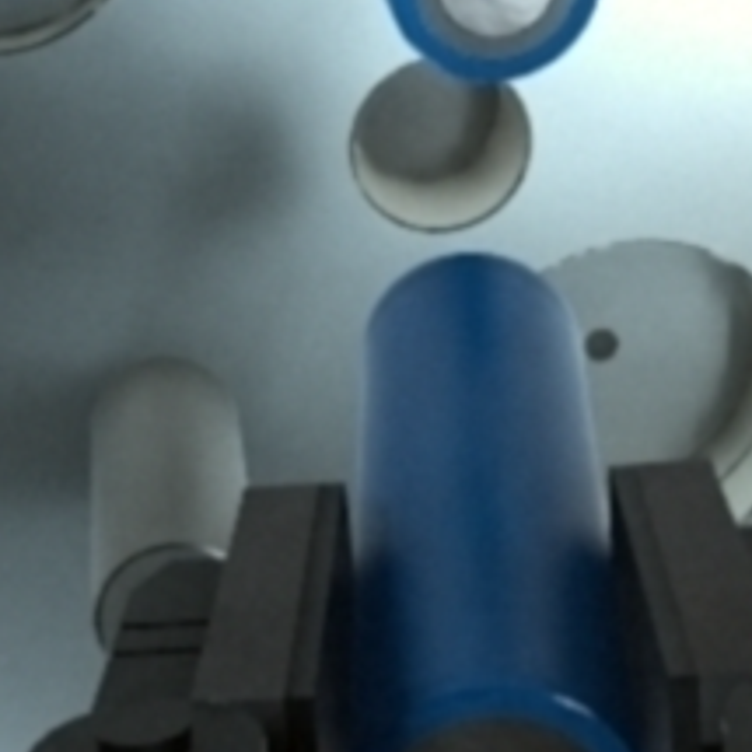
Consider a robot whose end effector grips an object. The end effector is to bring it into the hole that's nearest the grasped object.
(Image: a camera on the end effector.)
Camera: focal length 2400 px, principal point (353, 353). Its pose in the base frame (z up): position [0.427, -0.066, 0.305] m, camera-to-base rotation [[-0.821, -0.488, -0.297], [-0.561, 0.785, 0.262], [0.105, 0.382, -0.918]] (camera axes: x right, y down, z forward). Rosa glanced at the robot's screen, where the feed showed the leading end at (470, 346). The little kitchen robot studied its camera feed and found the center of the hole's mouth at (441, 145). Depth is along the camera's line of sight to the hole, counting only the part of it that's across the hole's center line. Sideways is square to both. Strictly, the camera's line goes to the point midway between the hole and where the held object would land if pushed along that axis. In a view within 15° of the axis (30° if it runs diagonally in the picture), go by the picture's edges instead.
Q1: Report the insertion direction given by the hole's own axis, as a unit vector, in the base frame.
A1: [0.00, 0.00, -1.00]

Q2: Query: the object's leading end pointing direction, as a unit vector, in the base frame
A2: [-0.07, -0.12, -0.99]
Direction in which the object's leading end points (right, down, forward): [0.02, -0.44, 0.90]

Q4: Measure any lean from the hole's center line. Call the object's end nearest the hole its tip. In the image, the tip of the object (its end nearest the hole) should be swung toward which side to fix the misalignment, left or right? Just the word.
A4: left

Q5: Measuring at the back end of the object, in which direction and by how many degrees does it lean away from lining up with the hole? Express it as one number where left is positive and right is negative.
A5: +8°
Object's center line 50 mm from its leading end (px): (489, 683)

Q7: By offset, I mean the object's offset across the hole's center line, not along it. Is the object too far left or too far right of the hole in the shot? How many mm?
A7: Left, 4.9 mm

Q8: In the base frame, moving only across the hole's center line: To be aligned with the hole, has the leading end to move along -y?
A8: Yes
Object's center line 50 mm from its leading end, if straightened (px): (586, 640)
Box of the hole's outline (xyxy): [354, 61, 526, 227]

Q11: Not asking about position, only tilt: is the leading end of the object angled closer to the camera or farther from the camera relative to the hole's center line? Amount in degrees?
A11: Closer, 1 deg
